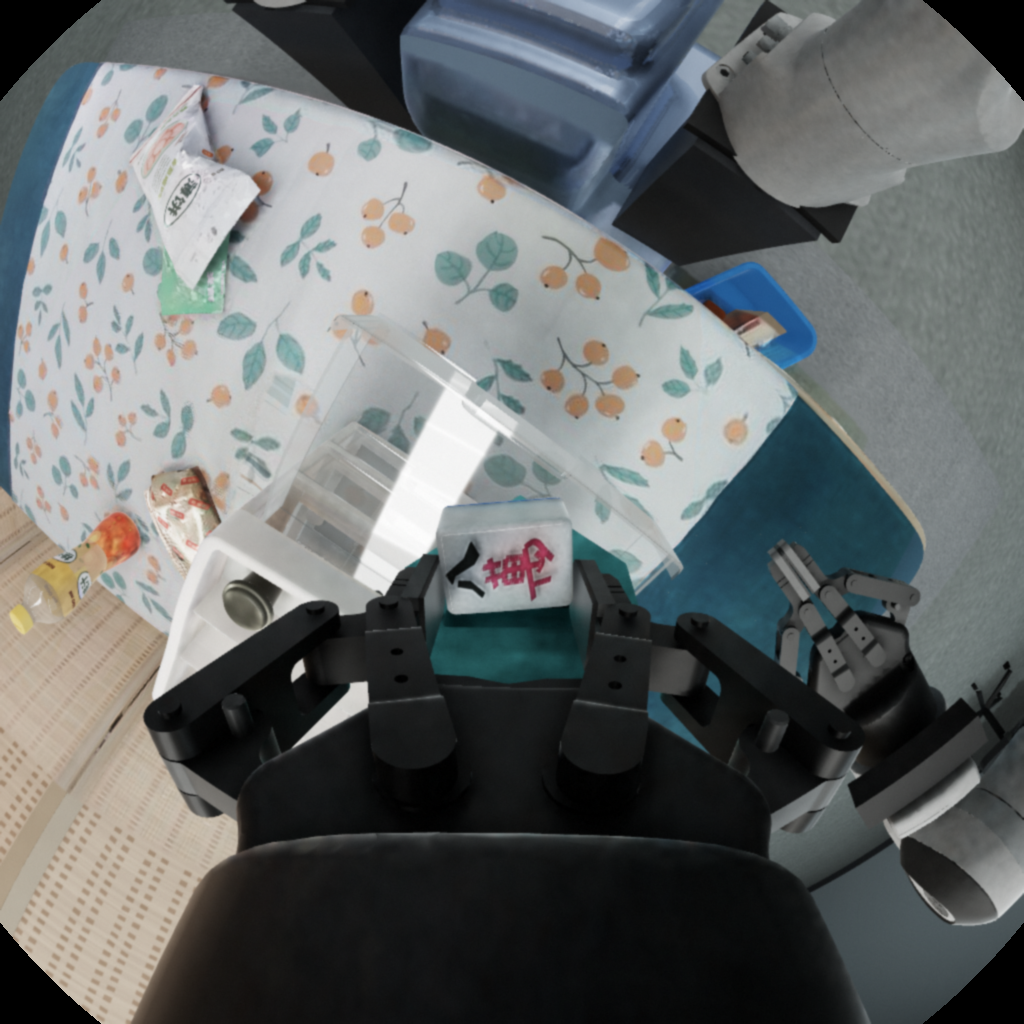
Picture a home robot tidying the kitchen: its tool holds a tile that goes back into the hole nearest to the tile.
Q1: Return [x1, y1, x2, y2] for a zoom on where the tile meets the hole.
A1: [340, 510, 580, 750]
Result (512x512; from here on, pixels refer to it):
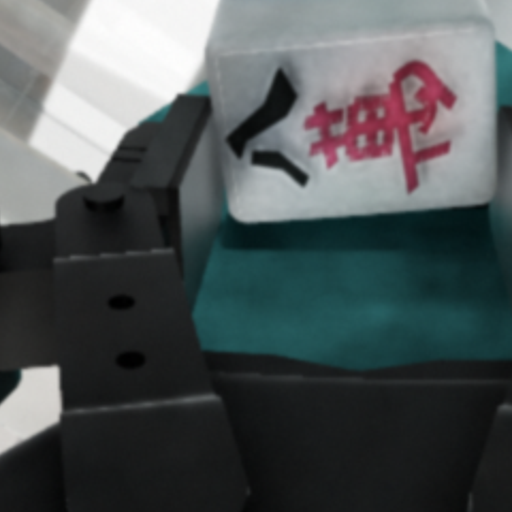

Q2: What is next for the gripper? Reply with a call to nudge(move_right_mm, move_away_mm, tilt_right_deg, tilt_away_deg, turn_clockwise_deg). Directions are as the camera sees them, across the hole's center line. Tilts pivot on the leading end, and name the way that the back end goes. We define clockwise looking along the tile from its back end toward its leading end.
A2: nudge(-0.2, 4.8, 1, -4, 5)

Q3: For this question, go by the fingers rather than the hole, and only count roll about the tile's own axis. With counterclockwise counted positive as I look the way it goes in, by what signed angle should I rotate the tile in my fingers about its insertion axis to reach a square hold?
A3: -2°

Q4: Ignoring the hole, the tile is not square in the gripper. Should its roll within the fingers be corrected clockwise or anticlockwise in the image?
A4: Clockwise

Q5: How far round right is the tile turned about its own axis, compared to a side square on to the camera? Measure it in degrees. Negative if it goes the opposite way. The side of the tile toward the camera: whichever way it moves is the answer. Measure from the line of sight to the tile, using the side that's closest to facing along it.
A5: -1
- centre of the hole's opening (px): (362, 203)
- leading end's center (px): (362, 184)
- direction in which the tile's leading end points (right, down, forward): [0.07, 0.92, 0.37]
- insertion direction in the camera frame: [0.05, 0.90, 0.43]
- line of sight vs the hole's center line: 53 degrees
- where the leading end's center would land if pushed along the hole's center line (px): (364, 219)
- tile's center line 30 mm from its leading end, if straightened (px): (351, 27)
